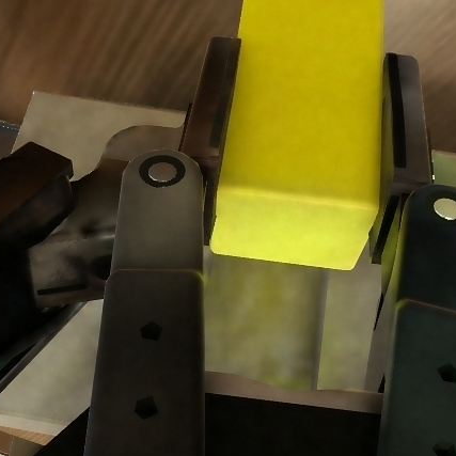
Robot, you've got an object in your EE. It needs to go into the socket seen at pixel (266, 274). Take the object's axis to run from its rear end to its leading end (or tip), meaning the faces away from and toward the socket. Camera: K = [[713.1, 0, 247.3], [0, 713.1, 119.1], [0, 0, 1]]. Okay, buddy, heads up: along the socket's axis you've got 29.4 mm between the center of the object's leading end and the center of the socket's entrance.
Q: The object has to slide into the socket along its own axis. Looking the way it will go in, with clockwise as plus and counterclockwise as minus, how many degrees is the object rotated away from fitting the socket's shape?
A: -3°

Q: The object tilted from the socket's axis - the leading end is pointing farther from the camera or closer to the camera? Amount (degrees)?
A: 4 degrees closer

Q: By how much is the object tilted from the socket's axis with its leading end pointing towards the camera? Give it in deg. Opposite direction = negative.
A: +4

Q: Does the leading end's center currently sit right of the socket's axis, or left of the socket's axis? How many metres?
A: 0.0009 m right

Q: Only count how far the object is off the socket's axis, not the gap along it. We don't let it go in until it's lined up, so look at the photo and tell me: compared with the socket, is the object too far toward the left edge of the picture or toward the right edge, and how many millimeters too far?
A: Toward the right edge, 0.9 mm

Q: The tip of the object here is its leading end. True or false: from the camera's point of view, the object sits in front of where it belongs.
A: False

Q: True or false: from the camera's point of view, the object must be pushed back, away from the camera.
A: False

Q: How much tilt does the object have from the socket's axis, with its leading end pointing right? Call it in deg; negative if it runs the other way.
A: -1

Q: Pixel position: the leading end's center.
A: x=292, y=142

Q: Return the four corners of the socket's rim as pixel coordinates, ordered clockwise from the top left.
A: x=227, y=158, x=339, y=175, x=314, y=413, x=181, y=390

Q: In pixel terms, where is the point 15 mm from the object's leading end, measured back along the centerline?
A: x=299, y=104

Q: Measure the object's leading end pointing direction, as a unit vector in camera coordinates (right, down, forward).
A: [-0.05, 0.55, 0.83]

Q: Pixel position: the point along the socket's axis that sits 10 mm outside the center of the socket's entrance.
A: x=268, y=261

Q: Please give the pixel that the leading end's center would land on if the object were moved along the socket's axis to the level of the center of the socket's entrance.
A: x=283, y=194
